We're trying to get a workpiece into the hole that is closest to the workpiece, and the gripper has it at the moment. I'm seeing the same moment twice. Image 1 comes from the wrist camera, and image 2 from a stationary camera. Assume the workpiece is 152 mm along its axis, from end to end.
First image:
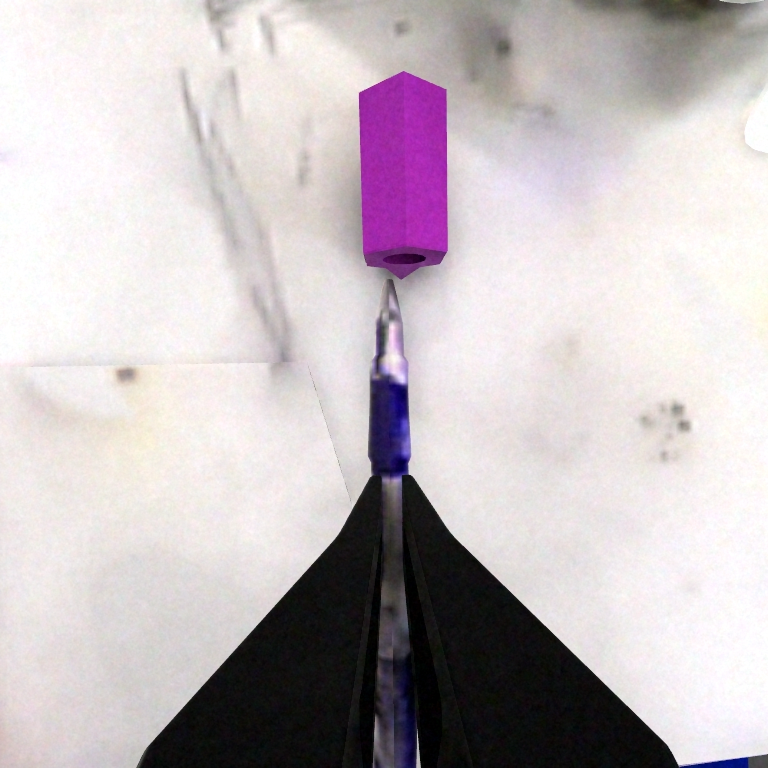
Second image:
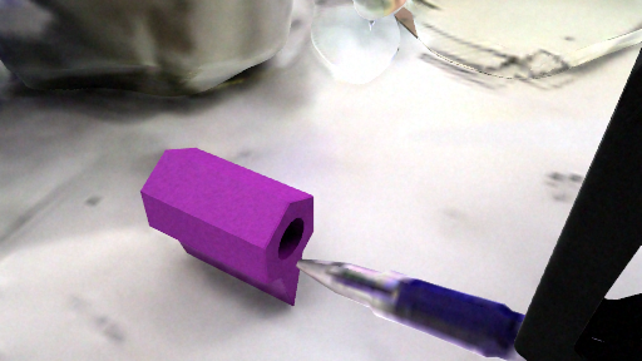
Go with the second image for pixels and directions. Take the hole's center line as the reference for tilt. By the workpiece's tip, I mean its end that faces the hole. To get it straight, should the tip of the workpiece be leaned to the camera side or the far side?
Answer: Lean it 8° to the camera side.

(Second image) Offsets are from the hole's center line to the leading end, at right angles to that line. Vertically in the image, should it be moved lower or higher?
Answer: Higher

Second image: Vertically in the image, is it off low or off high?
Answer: Low

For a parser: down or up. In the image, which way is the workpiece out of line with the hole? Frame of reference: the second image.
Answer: down

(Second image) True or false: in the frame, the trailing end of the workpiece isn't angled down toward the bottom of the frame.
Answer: True

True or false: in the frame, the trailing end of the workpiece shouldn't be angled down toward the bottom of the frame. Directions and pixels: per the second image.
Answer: False

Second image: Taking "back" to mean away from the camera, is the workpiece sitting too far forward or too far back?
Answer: too far forward

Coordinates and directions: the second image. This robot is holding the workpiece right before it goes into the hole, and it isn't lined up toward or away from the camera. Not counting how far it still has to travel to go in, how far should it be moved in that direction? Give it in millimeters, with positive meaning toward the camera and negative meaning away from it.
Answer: -1.6 mm

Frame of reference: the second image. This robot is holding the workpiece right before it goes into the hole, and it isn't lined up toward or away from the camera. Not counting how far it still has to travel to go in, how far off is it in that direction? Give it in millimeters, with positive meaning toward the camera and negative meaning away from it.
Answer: +1.6 mm
